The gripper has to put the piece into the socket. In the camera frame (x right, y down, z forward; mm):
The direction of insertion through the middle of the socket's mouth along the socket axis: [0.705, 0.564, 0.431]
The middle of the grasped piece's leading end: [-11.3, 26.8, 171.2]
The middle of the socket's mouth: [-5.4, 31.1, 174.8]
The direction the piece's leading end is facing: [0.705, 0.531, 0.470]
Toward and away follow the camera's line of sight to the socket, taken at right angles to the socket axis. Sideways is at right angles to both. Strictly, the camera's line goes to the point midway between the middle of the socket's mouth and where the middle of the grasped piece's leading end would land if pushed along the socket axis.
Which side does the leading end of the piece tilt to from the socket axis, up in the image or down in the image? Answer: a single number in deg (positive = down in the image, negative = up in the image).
-2.0

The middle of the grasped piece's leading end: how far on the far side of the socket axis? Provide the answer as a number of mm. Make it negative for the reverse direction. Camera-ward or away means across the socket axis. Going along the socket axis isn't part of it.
0

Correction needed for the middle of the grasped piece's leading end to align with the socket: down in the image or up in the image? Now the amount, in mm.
0 mm

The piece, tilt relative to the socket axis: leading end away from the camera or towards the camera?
away
